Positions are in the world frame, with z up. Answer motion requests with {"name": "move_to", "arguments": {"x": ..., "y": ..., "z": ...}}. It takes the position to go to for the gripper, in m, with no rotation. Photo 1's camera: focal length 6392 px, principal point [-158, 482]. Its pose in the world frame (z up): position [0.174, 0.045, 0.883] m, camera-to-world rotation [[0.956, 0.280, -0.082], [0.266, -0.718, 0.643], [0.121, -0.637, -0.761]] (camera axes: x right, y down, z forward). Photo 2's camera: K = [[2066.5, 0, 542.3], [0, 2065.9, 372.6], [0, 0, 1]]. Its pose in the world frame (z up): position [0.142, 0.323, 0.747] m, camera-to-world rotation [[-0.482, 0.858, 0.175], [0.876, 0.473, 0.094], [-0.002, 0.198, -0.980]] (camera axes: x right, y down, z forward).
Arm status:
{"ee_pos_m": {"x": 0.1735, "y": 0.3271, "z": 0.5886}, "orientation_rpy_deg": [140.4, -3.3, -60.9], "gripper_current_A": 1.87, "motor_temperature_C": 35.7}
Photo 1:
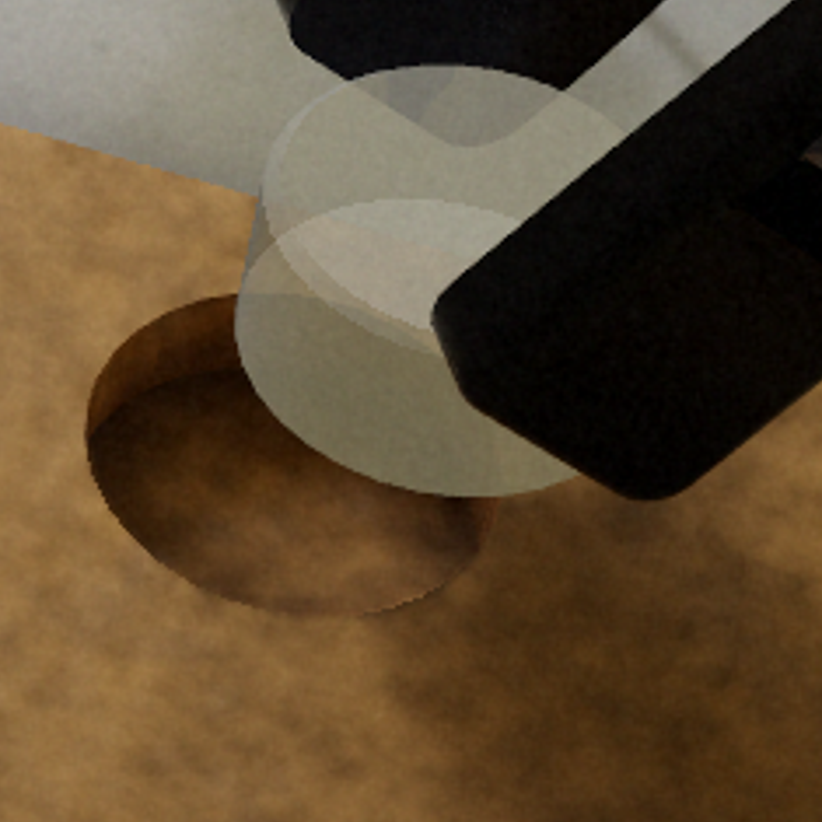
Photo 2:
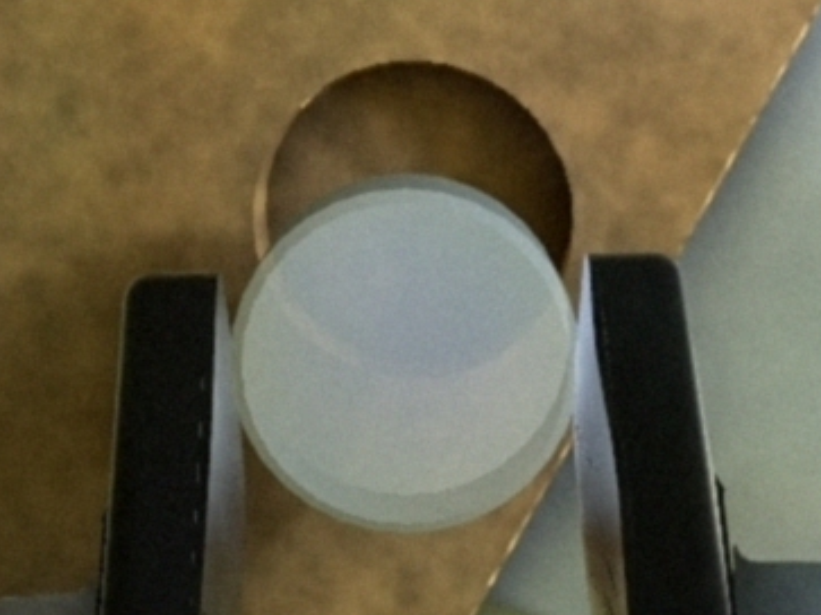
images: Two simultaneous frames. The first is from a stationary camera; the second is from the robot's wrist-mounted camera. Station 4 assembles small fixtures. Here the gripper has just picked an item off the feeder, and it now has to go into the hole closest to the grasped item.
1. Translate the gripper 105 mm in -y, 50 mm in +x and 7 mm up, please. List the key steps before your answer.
Now at {"x": 0.1735, "y": 0.3271, "z": 0.5886}
Move by {"x": 0.0500, "y": -0.1050, "z": 0.0070}
x: 0.1735 + 0.0500 = 0.2235
y: 0.3271 - 0.1050 = 0.2221
z: 0.5886 + 0.0070 = 0.5956
Answer: {"name": "move_to", "arguments": {"x": 0.2235, "y": 0.2221, "z": 0.5956}}
